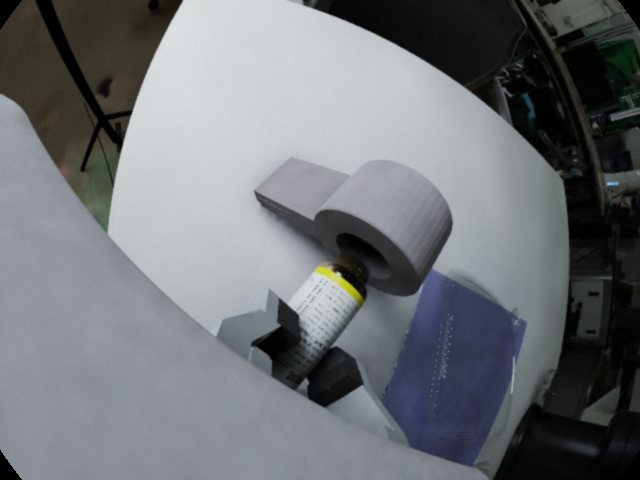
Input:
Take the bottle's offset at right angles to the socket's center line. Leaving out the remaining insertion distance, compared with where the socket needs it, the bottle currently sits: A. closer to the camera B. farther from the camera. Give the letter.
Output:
B
